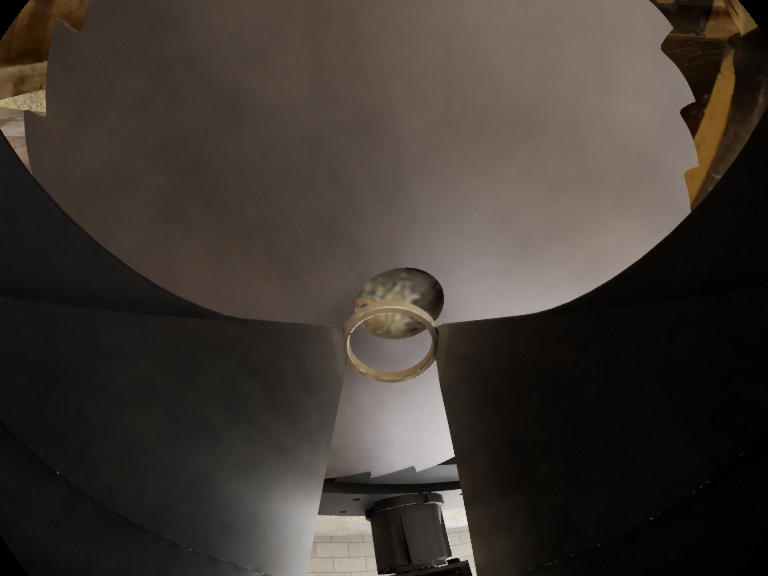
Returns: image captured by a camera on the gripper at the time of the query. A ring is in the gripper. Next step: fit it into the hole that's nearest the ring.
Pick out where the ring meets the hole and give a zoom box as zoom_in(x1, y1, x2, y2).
zoom_in(310, 180, 520, 390)
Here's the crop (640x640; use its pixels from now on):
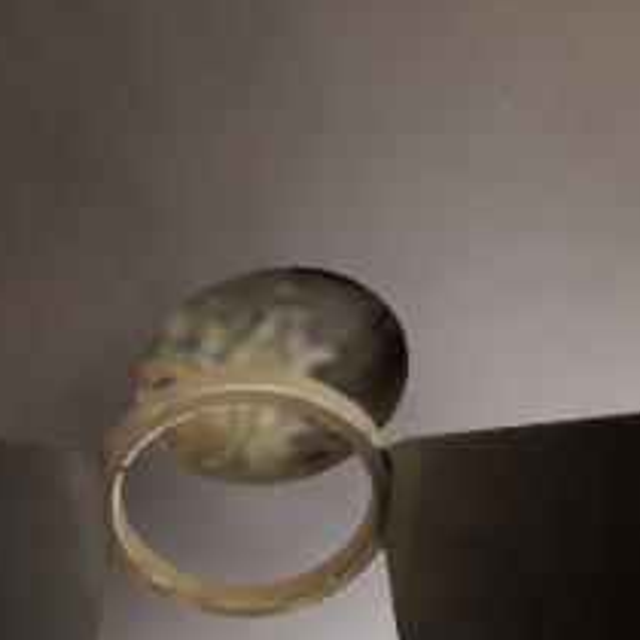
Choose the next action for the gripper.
Tilt the ring's back end 7.1° to the right and 7.3° further from the camera, pivoting on its leading end. Shift the ring 5.9 mm to the right and 2.2 mm nearer to the camera. Then guide it straight in.
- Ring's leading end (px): (245, 493)
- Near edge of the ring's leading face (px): (214, 368)
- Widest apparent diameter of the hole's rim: 276 px
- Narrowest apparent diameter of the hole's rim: 212 px
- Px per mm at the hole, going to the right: 9.1
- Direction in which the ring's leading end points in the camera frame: [0.01, -0.49, 0.87]
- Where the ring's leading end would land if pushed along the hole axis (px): (228, 413)
